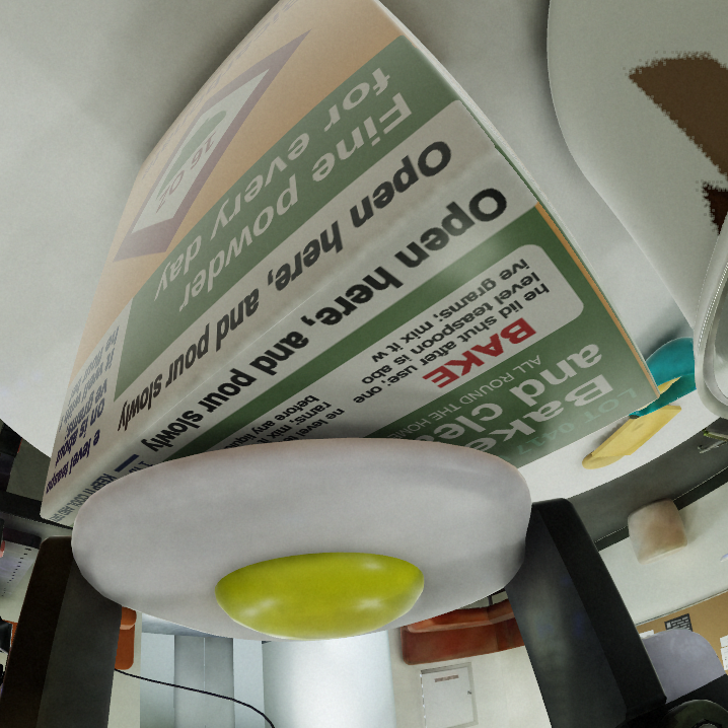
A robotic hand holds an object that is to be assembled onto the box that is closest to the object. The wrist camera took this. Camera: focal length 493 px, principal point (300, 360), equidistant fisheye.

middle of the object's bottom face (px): (316, 564)
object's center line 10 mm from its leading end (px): (321, 624)
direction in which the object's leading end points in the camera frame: [-0.05, -0.68, 0.73]
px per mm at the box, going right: 7.3
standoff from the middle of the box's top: 7.9 mm
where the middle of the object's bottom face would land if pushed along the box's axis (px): (313, 517)
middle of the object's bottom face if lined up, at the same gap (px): (308, 540)
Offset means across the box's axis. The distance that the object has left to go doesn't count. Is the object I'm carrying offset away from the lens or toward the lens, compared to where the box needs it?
It's offset away from the lens.
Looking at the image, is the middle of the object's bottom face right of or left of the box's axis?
right
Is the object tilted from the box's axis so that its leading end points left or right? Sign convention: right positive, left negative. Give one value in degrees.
-0.7
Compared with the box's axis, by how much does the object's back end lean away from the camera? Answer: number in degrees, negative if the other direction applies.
-9.2
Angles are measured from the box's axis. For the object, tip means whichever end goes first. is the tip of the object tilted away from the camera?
yes
